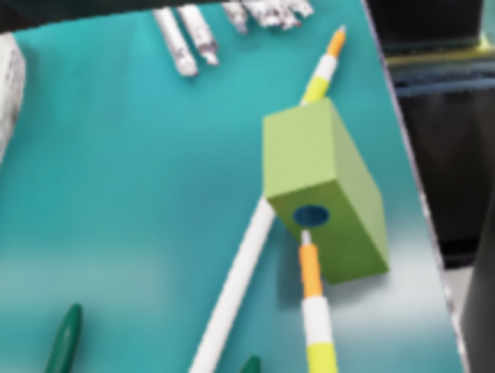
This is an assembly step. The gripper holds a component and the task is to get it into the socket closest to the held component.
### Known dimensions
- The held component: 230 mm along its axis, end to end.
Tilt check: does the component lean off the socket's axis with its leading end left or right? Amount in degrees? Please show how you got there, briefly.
Leading end at (305, 232)
30 mm back along its center line: (316, 316)
If it were straight, that would be at (309, 316)
The difference has a component of 6.8 px right
At about 3.39 px/mm, that's 6.8 / 3.39 = 2.0 mm
Its back end leans asin(2.0 / 30) = 4° that way, so its leading end points left
Final answer: left, 4 deg
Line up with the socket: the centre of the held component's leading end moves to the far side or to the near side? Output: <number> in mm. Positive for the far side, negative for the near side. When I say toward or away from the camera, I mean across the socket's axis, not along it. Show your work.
Leading end at (305, 232), socket at (311, 216)
Gap along the axis ≈ 2.5 mm
Pushed straight in, it lands at (305, 225)
Its miss has a component of 9.4 px to the far side
Scale that way ≈ 1.83 px/mm
Offset = 9.4 / 1.83 = 5.1 mm
Final answer: -5.1
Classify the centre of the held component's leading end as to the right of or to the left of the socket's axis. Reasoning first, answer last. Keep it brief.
Leading end at (305, 232), socket at (311, 216)
Gap along the axis ≈ 2.5 mm
Pushed straight in, it lands at (305, 225)
Its miss has a component of 6.7 px left
Scale that way ≈ 3.17 px/mm
Offset = 6.7 / 3.17 = 2.1 mm
Final answer: left
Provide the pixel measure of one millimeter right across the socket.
3.2
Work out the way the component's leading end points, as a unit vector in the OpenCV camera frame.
[-0.10, -0.87, 0.48]
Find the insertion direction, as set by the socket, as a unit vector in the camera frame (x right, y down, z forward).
[-0.03, -0.87, 0.49]
